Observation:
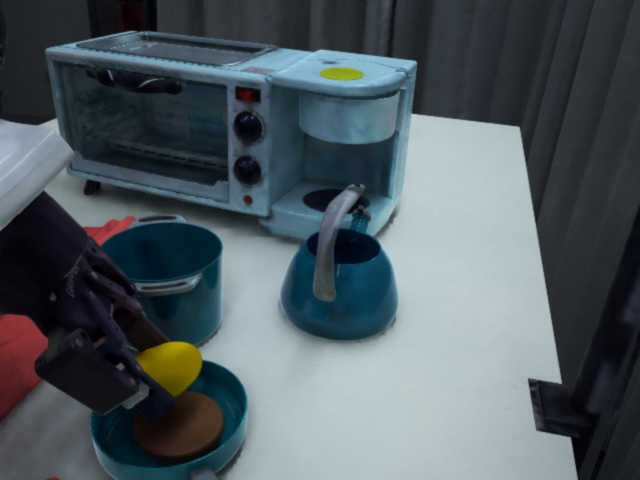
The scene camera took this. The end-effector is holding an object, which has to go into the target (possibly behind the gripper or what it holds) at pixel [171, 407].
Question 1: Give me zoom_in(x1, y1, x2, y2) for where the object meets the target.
zoom_in(0, 220, 260, 480)
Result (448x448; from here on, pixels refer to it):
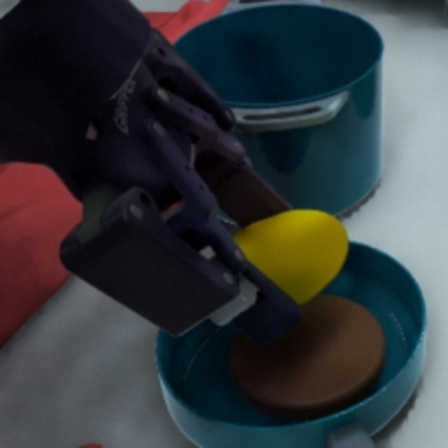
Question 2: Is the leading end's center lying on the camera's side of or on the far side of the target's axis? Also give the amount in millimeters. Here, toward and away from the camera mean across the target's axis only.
18.1 mm to the far side
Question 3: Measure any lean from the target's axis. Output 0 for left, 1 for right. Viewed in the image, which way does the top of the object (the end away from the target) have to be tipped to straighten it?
1
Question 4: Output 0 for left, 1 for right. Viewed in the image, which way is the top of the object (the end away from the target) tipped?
0
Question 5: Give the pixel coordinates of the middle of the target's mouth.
(294, 323)
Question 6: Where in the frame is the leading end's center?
(274, 265)
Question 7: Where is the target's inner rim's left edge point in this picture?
(159, 347)
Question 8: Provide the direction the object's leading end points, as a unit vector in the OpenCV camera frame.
[0.20, 0.83, 0.52]
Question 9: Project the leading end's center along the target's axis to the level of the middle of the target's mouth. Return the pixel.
(278, 296)
